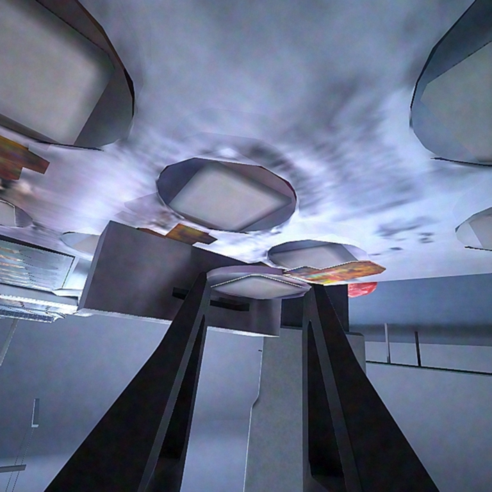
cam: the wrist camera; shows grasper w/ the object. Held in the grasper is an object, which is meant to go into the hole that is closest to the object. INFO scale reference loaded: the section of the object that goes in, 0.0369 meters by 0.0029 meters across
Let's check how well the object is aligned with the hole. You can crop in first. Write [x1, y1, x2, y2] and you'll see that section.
[150, 150, 450, 450]
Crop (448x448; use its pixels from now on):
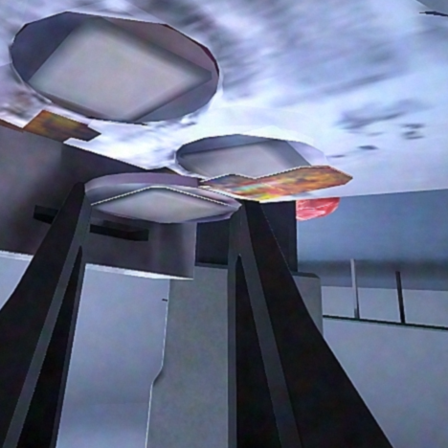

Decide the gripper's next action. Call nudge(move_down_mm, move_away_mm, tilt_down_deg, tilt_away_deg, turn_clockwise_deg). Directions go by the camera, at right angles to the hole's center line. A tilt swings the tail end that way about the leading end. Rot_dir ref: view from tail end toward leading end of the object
nudge(2.6, -8.1, 0, 2, 0)
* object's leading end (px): x=120, y=212
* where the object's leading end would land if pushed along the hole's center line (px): x=117, y=213
